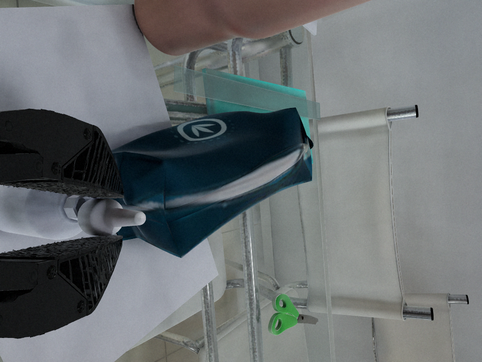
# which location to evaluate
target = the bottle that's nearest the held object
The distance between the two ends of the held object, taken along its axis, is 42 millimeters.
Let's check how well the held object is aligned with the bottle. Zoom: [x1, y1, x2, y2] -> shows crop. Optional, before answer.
[50, 180, 150, 280]
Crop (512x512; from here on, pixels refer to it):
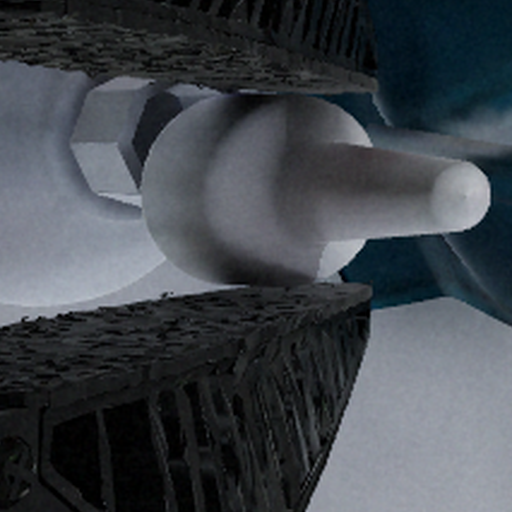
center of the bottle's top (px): (188, 138)
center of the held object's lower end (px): (229, 188)
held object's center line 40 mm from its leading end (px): (451, 195)
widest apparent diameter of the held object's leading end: 193 px
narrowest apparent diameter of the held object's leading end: 178 px
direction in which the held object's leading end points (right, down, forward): [-0.75, 0.05, 0.66]
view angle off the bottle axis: 25.3°
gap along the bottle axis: 3.6 mm
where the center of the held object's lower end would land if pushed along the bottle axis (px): (213, 187)
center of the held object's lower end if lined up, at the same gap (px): (205, 138)
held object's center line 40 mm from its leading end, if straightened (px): (445, 199)
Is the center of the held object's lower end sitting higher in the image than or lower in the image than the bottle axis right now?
lower
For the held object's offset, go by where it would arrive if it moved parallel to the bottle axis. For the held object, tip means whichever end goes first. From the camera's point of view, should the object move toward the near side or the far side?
Toward the near side.
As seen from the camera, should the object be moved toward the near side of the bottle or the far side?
near
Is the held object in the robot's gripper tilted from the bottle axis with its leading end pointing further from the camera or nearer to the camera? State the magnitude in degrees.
nearer, 0.8°
